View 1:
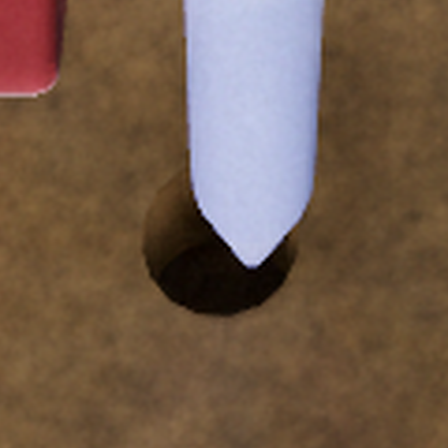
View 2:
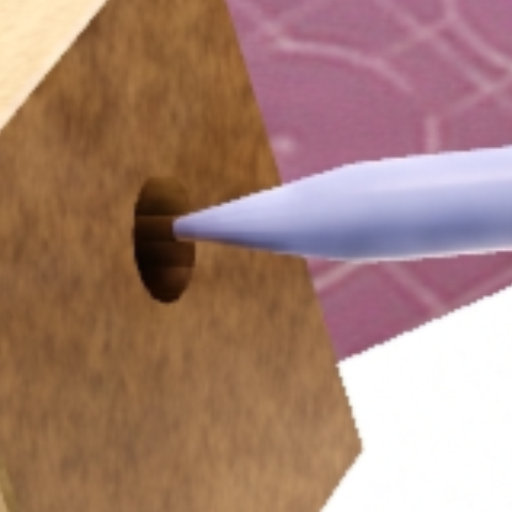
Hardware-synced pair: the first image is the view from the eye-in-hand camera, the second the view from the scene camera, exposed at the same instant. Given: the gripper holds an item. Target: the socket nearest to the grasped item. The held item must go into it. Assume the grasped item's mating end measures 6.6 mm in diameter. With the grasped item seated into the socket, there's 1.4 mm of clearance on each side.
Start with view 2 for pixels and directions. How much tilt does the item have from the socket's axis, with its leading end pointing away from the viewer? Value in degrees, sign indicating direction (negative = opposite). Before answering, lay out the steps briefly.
Leading end at (179,229)
20 mm back along its center line: (428,206)
If it were straight, that would be at (432,218)
The difference has a component of 3.7 px toward the viewer
At about 6.37 px/mm, that's 3.7 / 6.37 = 0.6 mm
Its back end leans asin(0.6 / 20) = 2° that way, so its leading end points away from the viewer
Final answer: 2
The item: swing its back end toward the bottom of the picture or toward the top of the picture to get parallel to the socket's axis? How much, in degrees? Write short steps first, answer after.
Leading end at (179,229)
20 mm back along its center line: (428,206)
If it were straight, that would be at (432,218)
The difference has a component of 12.8 px toward the top of the picture
At about 14.54 px/mm, that's 12.8 / 14.54 = 0.9 mm
Its back end leans asin(0.9 / 20) = 3° that way, so its leading end points toward the bottom of the picture
Final answer: 3 degrees down
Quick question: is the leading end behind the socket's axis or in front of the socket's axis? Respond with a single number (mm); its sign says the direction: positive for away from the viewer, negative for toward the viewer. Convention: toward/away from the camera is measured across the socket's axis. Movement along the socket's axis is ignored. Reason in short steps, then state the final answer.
View 2: leading end at (179,229), socket at (164,237)
View 1: leading end at (252,252), socket at (220,237)
Let g be the gap along the axis, d the offset away from view 2's camera, and s the offset downward in view 2
s ≈ -0.5 mm
In view 2 it looks 1.0 mm out along the axis: 0.88 g + 0.48 d = 1.0
In view 1 it looks 1.9 mm across the axis (right is positive): -0.82 d + 0.57 s = 1.9
Solving: g = 2.6 mm, d = -2.7 mm
Final answer: -2.7
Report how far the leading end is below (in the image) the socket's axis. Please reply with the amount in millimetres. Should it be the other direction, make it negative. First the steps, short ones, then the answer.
Leading end at (179,229), socket at (164,237)
Gap along the axis ≈ 2.6 mm
Pushed straight in, it lands at (146,231)
Its miss has a component of 6.8 px toward the top of the picture
Scale that way ≈ 14.14 px/mm
Offset = 6.8 / 14.14 = 0.5 mm
Final answer: -0.5
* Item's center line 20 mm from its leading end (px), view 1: (253,146)
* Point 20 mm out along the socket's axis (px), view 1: (218,112)
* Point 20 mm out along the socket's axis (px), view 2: (415,226)
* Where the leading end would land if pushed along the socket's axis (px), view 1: (252,268)
